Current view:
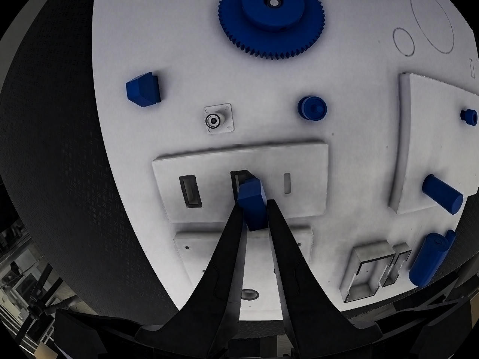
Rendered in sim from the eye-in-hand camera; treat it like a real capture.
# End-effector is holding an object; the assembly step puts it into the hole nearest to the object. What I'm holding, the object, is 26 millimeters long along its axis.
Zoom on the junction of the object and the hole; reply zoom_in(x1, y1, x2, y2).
zoom_in(200, 150, 300, 250)
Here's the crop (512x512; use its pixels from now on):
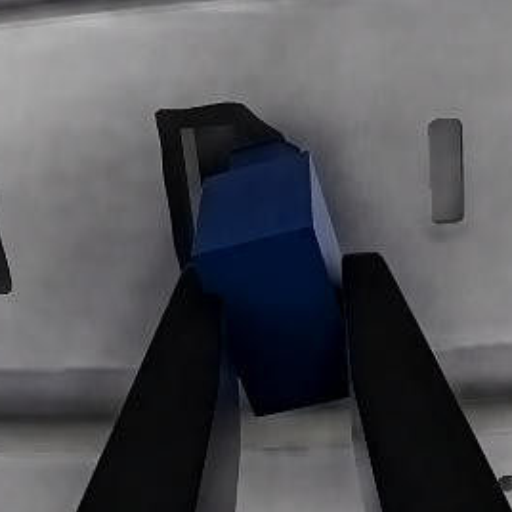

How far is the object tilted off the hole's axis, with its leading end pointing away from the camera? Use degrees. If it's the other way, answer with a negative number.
-3.4

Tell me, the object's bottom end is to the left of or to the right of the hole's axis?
Right

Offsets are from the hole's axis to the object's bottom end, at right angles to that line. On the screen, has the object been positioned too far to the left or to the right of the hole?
It has been positioned too far to the right.

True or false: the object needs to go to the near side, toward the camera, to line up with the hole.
False

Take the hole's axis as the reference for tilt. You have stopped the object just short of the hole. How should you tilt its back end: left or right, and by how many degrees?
Left, 1.7°

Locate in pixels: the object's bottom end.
x=283, y=200

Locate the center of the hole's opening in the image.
x=227, y=194

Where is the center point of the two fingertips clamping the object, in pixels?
x=276, y=281

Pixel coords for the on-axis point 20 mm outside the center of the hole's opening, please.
x=213, y=273

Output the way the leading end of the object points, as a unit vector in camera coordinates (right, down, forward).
[0.07, -0.43, 0.90]

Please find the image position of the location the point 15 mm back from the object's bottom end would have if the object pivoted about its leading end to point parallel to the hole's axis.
x=279, y=259

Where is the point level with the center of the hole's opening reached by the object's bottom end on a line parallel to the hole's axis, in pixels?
x=283, y=192

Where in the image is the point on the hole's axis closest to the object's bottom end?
x=226, y=203
